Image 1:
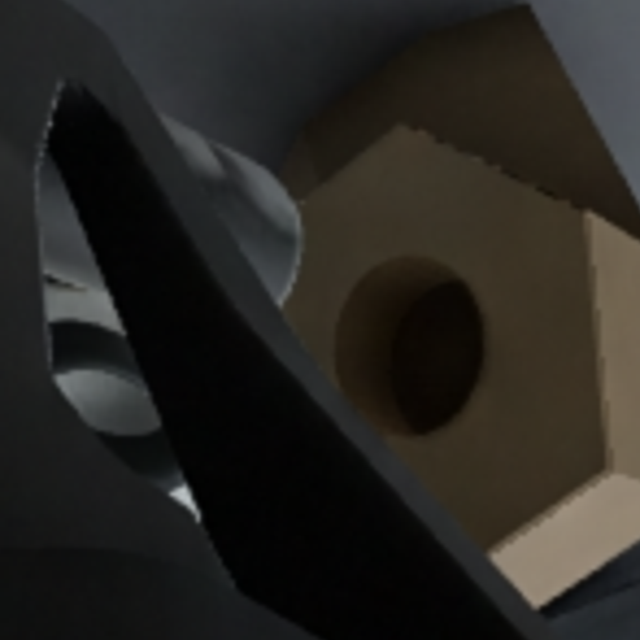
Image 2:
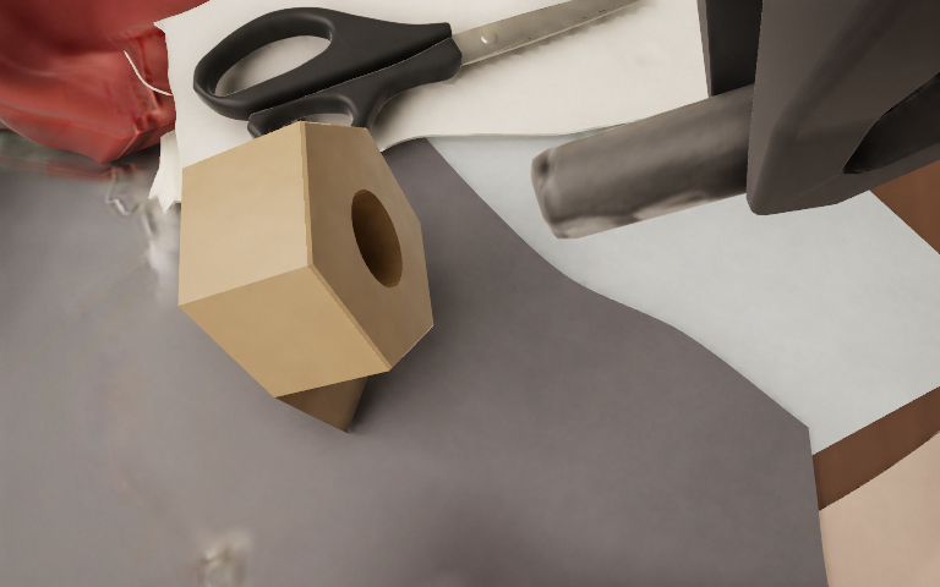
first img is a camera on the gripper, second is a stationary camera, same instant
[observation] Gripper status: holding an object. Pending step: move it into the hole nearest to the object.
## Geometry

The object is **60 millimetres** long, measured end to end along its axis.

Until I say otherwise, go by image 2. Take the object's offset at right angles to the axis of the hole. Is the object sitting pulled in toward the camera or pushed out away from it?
Pushed out away from the camera, 2.2 mm.

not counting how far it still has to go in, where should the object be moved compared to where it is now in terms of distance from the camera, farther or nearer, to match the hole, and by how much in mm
nearer, 2.2 mm

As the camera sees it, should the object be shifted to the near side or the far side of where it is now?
the near side

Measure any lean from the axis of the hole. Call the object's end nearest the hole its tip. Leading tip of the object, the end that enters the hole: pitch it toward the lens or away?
Away

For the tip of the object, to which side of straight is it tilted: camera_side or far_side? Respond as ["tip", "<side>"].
["tip", "camera_side"]

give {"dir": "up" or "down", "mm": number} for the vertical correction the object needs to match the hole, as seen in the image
{"dir": "up", "mm": 1.8}

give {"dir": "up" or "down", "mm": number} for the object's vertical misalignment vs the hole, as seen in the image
{"dir": "down", "mm": 1.8}

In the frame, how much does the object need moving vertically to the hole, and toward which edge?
1.8 mm, toward the top edge
